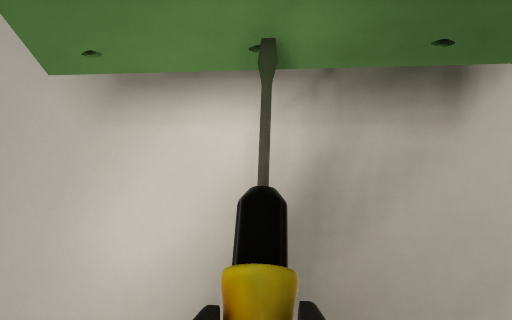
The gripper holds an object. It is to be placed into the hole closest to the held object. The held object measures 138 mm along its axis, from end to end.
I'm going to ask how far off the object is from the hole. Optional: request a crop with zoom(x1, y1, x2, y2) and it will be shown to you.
zoom(190, 0, 340, 150)
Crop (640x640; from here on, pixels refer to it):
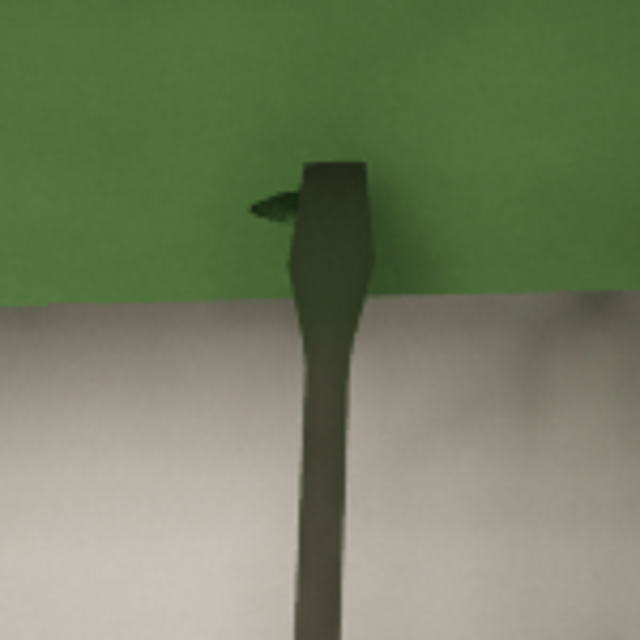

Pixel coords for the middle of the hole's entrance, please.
(297, 208)

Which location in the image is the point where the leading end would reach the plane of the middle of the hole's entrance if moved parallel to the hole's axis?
(336, 140)

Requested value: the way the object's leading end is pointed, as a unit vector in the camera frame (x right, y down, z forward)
[0.04, -0.90, 0.43]

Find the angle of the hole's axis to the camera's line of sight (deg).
51

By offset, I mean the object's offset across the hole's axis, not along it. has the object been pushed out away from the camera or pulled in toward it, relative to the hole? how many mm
pulled in toward the camera, 7.3 mm

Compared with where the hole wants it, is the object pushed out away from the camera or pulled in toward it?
Pulled in

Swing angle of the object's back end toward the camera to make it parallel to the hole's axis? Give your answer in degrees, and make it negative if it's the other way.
1

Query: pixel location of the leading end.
(334, 163)
